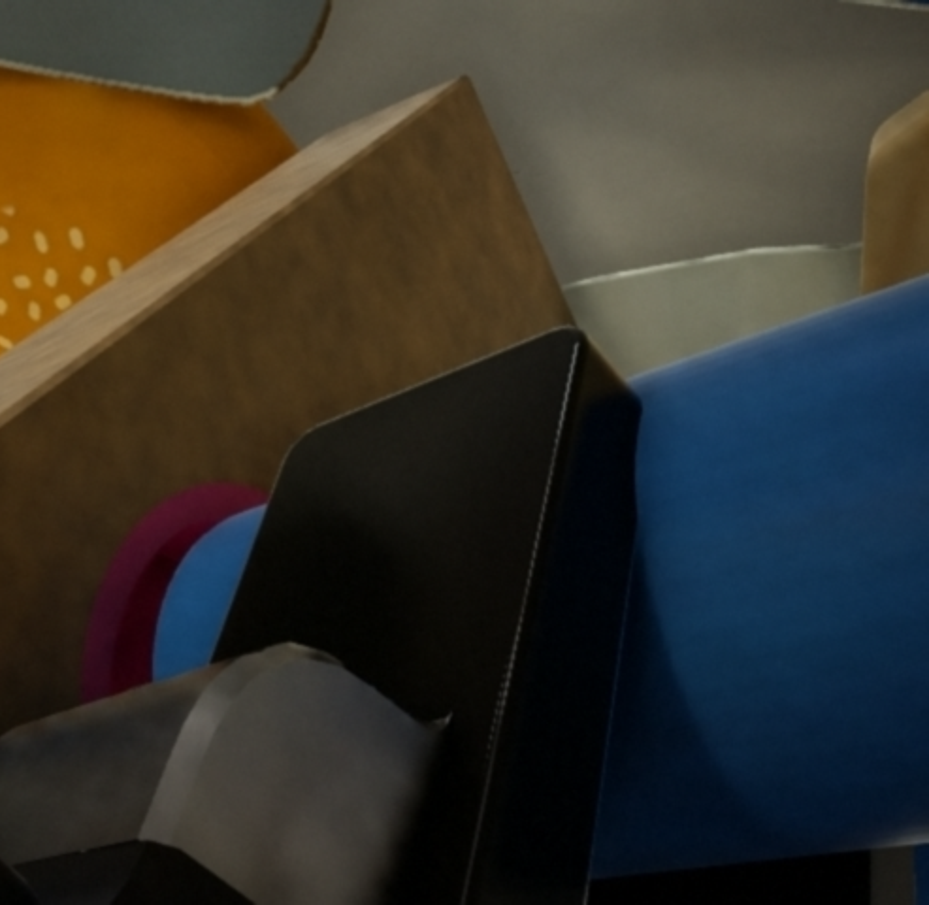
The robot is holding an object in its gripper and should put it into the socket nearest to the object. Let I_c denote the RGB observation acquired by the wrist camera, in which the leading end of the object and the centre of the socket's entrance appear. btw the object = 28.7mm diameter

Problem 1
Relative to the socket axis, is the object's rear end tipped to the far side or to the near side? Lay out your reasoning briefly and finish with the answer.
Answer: Leading end at [290, 704]
30 mm back along its center line: [658, 620]
If it were straight, that would be at [671, 656]
The difference has a component of 5.6 px to the near side
At about 6.98 px/mm, that's 5.6 / 6.98 = 0.8 mm
Its rear end leans asin(0.8 / 30) = 2° that way, so its leading end points to the far side
Answer: Near side
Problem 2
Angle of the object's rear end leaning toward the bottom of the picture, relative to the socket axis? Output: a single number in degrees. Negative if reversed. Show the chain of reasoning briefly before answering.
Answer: Leading end at [290, 704]
30 mm back along its center line: [658, 620]
If it were straight, that would be at [671, 656]
The difference has a component of 37.9 px toward the top of the picture
At about 16.78 px/mm, that's 37.9 / 16.78 = 2.3 mm
Its rear end leans asin(2.3 / 30) = 4° that way, so its leading end points toward the bottom of the picture
Answer: -4
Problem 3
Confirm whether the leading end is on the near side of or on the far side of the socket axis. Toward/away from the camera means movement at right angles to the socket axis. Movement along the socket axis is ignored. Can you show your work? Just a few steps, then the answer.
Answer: Leading end at [290, 704], socket at [254, 709]
Gap along the axis ≈ 5.5 mm
Pushed straight in, it lands at [235, 711]
Its miss has a component of 19.3 px to the near side
Scale that way ≈ 8.7 px/mm
Offset = 19.3 / 8.7 = 2.2 mm
Answer: Near side
